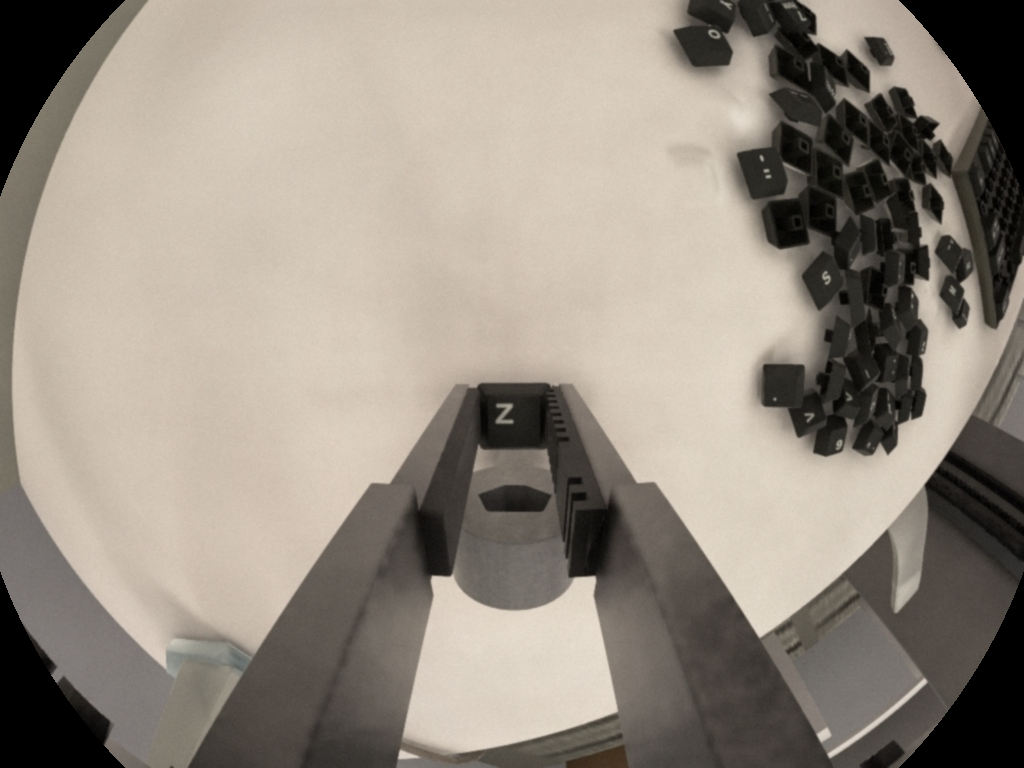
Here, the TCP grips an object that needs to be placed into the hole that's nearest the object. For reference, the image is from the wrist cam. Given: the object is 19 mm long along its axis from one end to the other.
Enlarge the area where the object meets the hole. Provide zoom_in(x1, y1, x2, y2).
zoom_in(410, 350, 590, 530)
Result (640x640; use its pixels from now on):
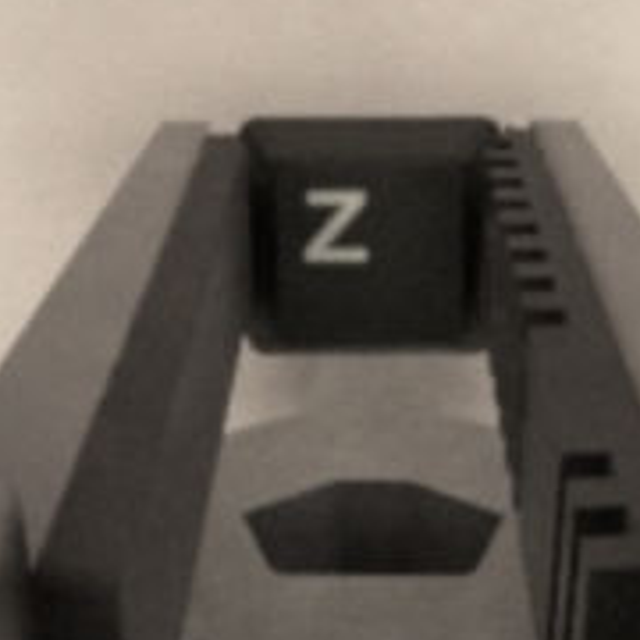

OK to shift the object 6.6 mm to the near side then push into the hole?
Yes. It's already straight, so go ahead.

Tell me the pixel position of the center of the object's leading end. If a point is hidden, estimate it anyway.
(370, 363)

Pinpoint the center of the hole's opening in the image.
(373, 525)

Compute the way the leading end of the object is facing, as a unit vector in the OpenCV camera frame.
[0.01, 0.96, 0.29]

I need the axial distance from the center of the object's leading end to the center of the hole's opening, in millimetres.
9.9 mm

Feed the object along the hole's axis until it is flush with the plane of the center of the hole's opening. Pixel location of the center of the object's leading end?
(369, 477)

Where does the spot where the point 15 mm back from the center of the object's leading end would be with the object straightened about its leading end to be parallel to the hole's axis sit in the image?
(372, 170)
